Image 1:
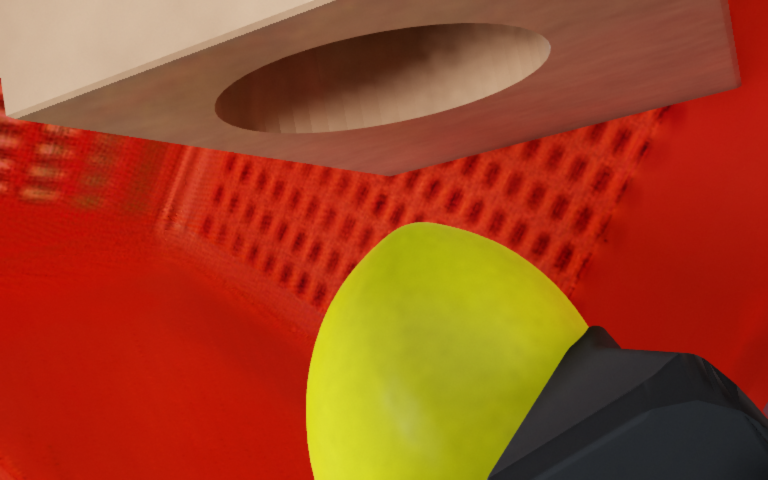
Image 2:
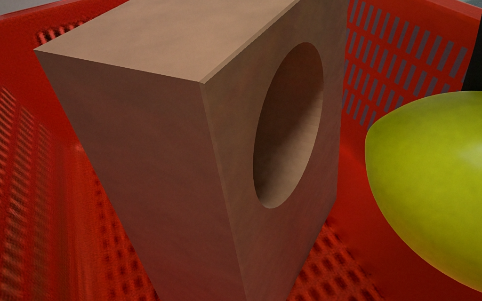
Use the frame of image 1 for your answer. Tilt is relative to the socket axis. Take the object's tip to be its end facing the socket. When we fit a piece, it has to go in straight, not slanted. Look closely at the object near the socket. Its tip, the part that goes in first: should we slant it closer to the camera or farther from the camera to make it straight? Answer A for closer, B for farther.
B
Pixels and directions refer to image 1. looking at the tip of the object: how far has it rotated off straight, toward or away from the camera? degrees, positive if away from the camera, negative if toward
-17°
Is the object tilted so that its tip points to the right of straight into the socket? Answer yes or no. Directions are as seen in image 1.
no
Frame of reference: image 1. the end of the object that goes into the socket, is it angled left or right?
left
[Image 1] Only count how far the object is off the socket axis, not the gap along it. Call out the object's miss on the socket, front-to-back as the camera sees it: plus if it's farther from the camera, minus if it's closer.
-5.0 mm
